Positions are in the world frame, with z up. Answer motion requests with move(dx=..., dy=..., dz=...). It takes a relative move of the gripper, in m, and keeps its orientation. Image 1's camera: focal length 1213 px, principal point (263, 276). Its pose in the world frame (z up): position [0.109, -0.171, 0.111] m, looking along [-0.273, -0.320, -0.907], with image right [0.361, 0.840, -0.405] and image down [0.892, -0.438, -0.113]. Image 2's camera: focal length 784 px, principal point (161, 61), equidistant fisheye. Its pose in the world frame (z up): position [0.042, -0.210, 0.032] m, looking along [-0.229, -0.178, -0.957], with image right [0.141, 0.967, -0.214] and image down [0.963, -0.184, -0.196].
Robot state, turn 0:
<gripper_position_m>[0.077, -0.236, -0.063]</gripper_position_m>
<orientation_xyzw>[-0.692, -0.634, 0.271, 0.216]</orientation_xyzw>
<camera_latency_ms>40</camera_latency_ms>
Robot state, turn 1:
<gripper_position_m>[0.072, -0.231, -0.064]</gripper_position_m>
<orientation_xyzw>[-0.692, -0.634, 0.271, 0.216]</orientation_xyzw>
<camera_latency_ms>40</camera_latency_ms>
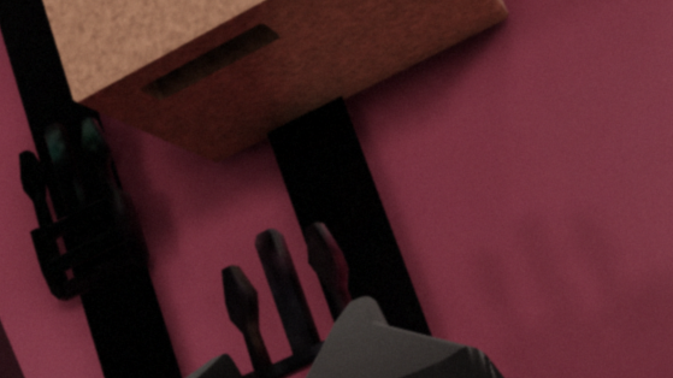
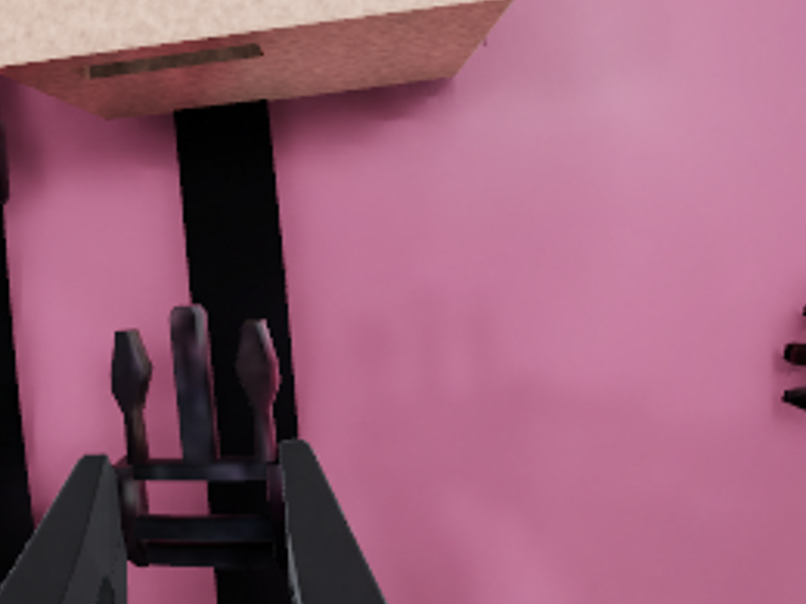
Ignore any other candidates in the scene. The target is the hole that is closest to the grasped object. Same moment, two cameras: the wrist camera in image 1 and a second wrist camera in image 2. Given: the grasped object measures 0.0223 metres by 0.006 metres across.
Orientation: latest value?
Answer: [-0.692, -0.634, 0.271, 0.216]
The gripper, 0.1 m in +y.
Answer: move(dx=0.000, dy=0.100, dz=0.000)
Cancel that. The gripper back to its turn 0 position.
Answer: move(dx=0.005, dy=-0.005, dz=0.001)
